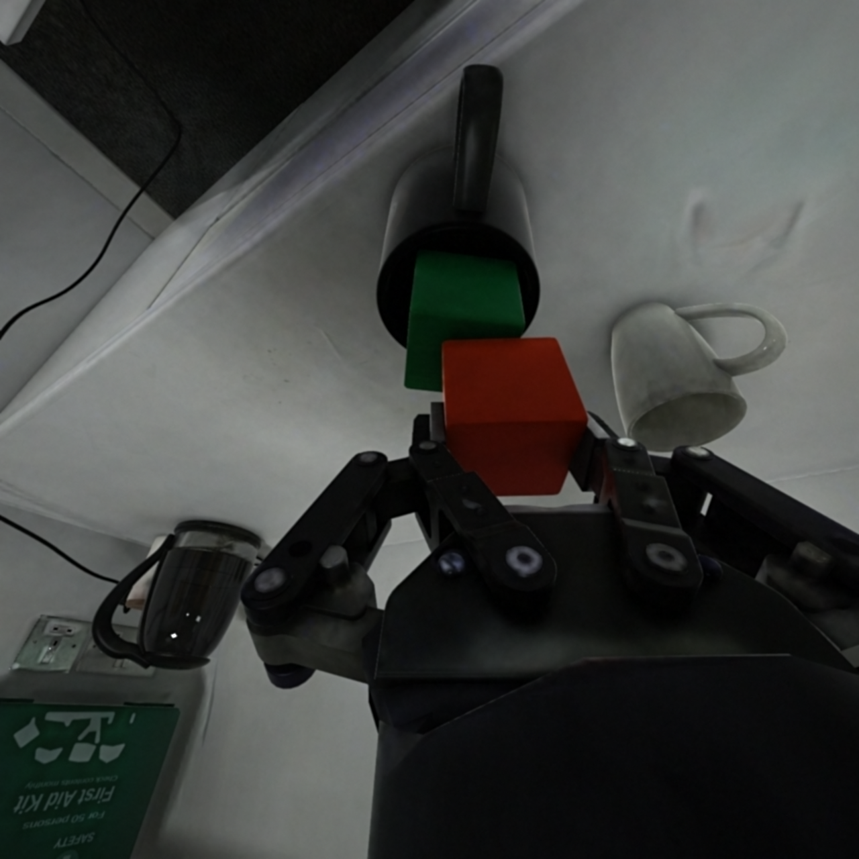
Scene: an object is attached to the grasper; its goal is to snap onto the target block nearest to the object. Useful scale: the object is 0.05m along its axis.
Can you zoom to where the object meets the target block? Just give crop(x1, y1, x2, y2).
crop(330, 200, 690, 560)
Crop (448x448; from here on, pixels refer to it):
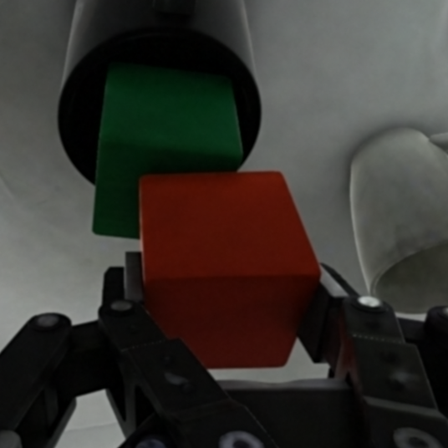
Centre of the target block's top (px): [159, 200]
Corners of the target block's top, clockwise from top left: [98, 138], [245, 156], [207, 249], [90, 236]
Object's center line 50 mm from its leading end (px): [223, 329]
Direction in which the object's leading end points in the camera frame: [0.00, -0.74, 0.67]
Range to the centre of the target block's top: 18.2 cm
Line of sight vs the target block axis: 44 degrees
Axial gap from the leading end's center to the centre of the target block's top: 4.3 mm
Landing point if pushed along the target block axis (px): [203, 217]
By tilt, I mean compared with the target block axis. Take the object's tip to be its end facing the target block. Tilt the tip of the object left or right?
Right
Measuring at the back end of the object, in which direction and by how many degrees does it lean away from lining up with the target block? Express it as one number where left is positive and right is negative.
-4°
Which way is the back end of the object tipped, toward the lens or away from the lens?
Toward the lens
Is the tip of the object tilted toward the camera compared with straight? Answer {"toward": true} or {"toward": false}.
{"toward": false}
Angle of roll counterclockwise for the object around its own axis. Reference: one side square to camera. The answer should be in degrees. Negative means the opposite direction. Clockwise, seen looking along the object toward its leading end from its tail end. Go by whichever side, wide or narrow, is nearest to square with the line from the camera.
-13
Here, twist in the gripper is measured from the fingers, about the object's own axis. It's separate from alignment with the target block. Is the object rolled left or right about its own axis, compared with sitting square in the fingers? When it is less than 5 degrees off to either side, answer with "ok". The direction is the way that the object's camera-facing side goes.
ok
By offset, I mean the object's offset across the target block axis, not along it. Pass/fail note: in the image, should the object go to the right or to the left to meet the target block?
To the left
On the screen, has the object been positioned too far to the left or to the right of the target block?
It has been positioned too far to the right.
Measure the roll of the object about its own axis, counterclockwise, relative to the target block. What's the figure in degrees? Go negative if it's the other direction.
9
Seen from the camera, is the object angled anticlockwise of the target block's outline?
Yes
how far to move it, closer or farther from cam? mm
closer, 10.3 mm
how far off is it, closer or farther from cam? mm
farther, 10.3 mm
